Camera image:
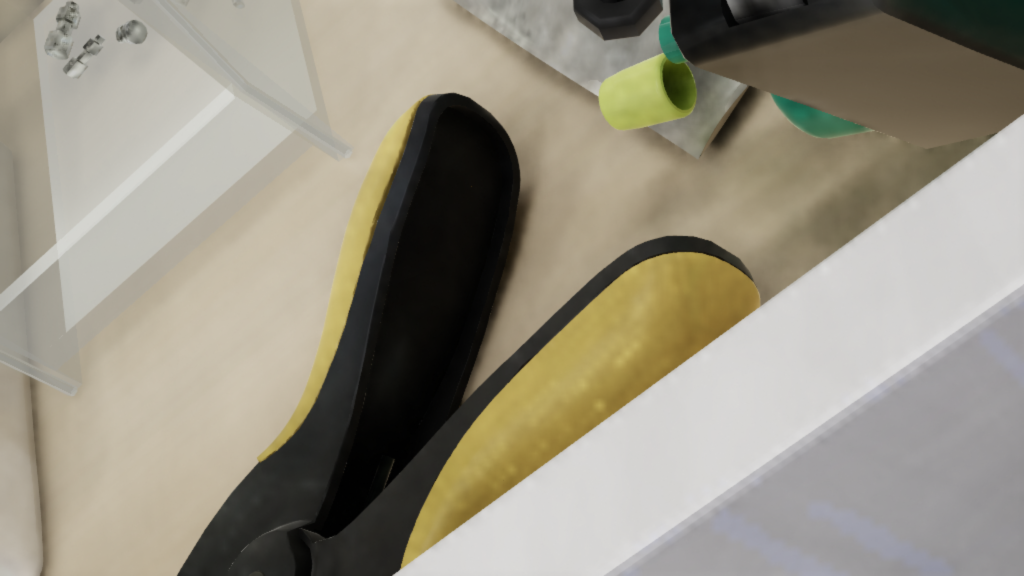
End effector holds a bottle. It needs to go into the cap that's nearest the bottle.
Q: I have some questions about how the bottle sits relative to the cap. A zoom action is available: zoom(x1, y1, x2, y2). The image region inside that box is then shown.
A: zoom(570, 0, 760, 190)
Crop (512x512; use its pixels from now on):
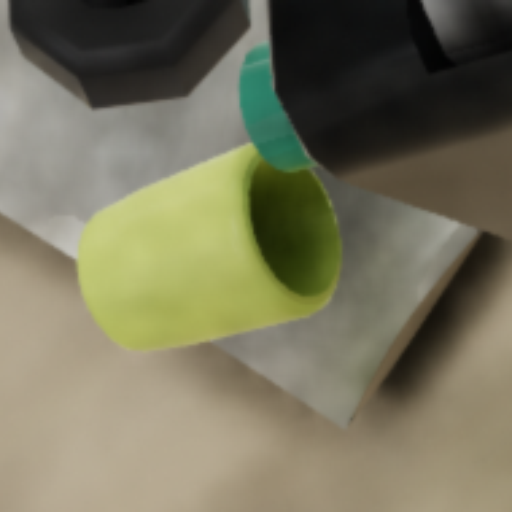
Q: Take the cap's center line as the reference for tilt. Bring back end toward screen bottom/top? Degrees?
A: Toward screen top, 3.3°
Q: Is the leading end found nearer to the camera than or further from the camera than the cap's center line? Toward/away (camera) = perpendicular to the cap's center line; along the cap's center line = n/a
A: nearer
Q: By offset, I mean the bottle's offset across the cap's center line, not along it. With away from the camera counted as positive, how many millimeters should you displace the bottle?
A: 0.9 mm
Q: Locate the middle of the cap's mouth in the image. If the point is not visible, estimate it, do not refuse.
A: (293, 225)
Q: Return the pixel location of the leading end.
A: (278, 106)
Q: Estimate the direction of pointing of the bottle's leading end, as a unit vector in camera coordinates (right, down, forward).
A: [-0.75, 0.14, 0.64]
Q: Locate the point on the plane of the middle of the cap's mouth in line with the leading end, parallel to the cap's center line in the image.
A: (250, 116)
